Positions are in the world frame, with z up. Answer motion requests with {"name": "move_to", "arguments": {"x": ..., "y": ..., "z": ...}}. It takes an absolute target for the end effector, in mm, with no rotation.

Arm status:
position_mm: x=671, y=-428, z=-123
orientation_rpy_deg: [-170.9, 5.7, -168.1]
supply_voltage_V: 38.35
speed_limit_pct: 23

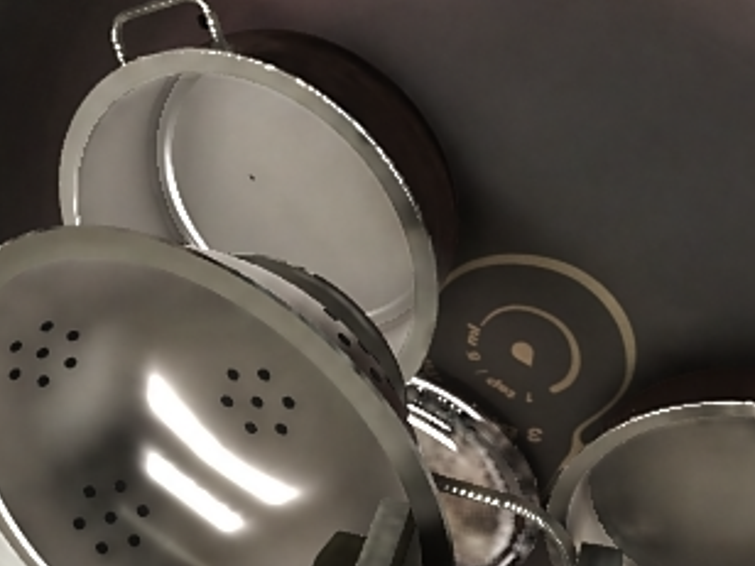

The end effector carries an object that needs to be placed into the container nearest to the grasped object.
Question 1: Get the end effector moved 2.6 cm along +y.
{"name": "move_to", "arguments": {"x": 671, "y": -402, "z": -123}}

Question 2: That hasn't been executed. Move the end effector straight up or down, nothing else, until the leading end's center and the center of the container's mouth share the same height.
{"name": "move_to", "arguments": {"x": 671, "y": -428, "z": -155}}
